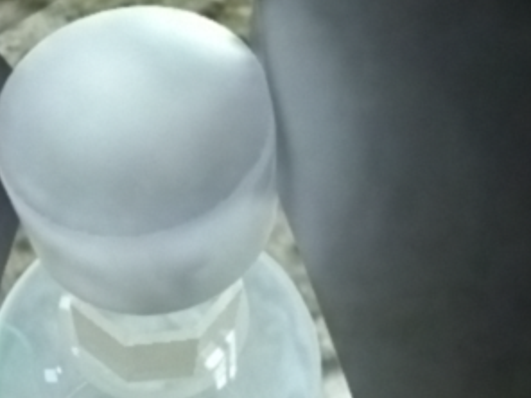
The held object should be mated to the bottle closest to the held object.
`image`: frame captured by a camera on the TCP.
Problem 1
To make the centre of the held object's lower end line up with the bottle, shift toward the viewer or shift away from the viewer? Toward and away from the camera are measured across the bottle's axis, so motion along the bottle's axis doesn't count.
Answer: Toward
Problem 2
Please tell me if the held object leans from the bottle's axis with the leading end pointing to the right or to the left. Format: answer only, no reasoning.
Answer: Right
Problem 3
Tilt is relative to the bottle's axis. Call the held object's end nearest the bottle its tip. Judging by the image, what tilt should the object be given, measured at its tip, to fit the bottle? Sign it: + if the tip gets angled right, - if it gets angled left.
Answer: -6°
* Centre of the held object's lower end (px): (151, 200)
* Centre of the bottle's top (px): (153, 264)
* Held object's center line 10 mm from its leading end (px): (140, 155)
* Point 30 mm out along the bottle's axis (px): (152, 134)
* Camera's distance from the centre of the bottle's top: 10.8 cm
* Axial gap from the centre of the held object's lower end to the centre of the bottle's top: 14 mm
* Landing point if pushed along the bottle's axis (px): (151, 253)
